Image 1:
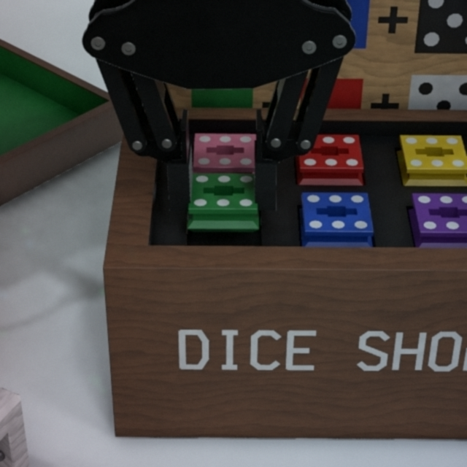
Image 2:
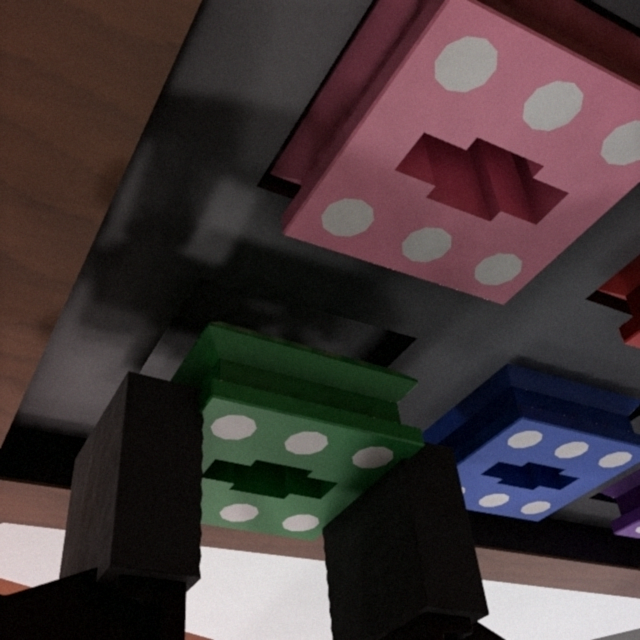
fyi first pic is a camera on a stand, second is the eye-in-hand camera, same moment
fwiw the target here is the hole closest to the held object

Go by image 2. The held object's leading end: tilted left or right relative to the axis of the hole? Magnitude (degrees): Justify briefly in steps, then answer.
Leading end at [266, 398]
10 mm back along its center line: [270, 472]
If it were straight, that would be at [269, 474]
The difference has a component of 0.7 px right
At about 8.91 px/mm, that's 0.7 / 8.91 = 0.1 mm
Its tail end leans asin(0.1 / 10) = 1° that way, so its leading end points left
Final answer: 1° left
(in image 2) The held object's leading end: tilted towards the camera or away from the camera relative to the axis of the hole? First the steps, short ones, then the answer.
Leading end at [266, 398]
10 mm back along its center line: [270, 472]
If it were straight, that would be at [269, 474]
The difference has a component of 1.9 px towards the camera
At about 4.05 px/mm, that's 1.9 / 4.05 = 0.5 mm
Its tail end leans asin(0.5 / 10) = 3° that way, so its leading end points away from the camera
Final answer: away
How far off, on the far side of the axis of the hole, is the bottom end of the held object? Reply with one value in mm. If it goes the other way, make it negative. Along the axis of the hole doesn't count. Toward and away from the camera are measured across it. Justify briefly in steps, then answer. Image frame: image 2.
Image 2: leading end at [266, 398], hole at [262, 374]
Image 1: leading end at [224, 215], hole at [224, 225]
Let g be the gap along the axis, d the offset away from image 2's camera, and s the offset to the right in image 2
s ≈ 0.3 mm
In image 2 it looks 3.0 mm out along the axis: 0.83 g + 0.56 d = 3.0
In image 1 it looks 3.9 mm out along the axis: 0.81 g - 0.53 d + 0.26 s = 3.9
Solving: g = 4.2 mm, d = -0.8 mm
Final answer: -0.8
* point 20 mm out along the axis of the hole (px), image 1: [224, 181]
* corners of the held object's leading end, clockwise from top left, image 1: [192, 198], [256, 198], [256, 233], [189, 233]
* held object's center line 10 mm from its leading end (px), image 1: [223, 192]
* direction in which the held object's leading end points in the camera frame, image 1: [0.01, 0.83, 0.56]
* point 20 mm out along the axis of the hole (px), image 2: [269, 527]
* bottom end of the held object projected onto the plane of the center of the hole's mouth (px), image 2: [264, 370]
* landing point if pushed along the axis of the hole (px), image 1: [223, 224]
